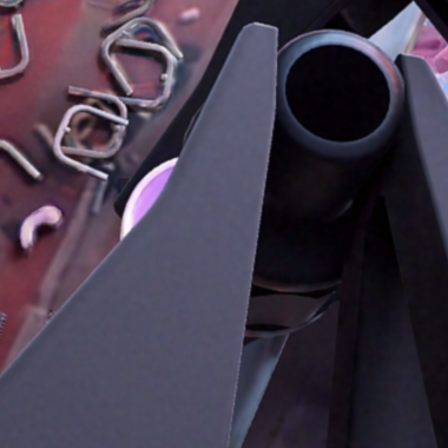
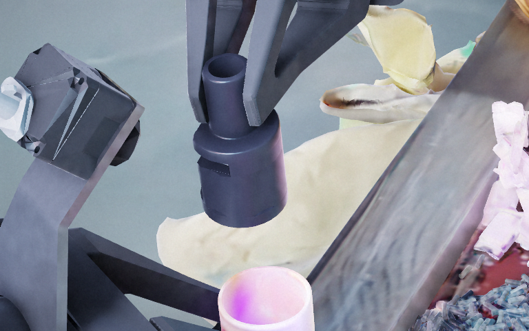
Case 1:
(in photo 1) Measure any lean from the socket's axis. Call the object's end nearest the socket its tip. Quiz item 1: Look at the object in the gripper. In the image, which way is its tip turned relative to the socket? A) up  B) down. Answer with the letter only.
B
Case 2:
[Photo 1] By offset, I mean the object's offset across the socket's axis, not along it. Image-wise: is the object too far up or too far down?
Too far down
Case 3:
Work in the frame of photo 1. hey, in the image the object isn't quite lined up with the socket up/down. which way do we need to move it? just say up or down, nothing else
up
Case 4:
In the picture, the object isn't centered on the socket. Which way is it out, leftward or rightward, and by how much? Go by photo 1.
Rightward, 4 mm
